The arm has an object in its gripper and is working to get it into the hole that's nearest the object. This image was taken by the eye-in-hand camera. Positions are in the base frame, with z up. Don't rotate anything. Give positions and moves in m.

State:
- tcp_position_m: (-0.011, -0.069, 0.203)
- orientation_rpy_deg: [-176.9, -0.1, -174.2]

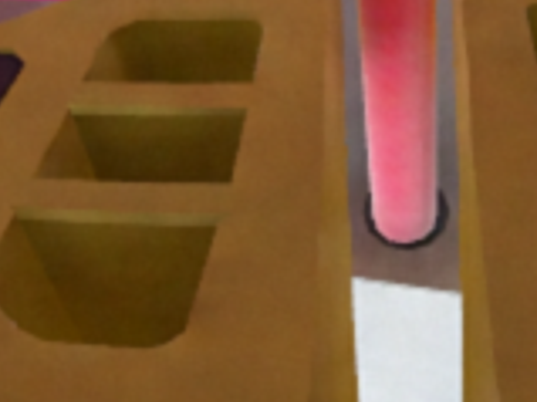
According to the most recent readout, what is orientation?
[-176.9, -0.1, -174.2]

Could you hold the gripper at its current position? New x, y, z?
(-0.011, -0.069, 0.203)
